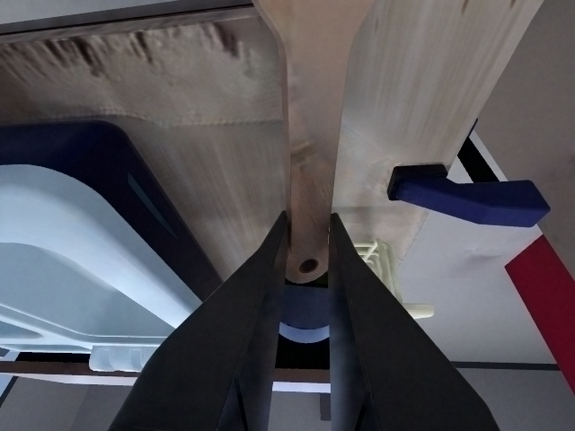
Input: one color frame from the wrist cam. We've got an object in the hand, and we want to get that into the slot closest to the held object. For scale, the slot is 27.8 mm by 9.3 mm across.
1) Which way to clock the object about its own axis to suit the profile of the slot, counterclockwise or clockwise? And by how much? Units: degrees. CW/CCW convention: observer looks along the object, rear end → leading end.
clockwise, 24°
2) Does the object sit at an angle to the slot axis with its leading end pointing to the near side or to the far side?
near side
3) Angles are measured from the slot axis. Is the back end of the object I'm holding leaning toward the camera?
No.
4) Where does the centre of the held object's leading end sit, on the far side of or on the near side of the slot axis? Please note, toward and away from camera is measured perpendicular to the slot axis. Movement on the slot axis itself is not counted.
near side
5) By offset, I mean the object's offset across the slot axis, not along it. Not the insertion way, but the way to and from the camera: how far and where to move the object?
2.8 mm farther from the camera
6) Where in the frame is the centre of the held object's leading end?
(305, 277)
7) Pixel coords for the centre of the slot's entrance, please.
(306, 278)
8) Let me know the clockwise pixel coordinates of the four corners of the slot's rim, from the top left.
(282, 268), (331, 272), (331, 288), (280, 284)
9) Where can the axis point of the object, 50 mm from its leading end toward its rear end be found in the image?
(309, 199)
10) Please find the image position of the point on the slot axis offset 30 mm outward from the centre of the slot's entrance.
(307, 250)
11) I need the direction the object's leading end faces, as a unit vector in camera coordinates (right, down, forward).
[0.02, 0.78, 0.63]
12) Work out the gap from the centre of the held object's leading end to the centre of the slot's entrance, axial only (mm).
7.4 mm
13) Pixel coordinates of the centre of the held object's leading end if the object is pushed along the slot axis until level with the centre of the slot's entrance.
(305, 283)
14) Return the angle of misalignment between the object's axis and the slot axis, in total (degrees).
12°
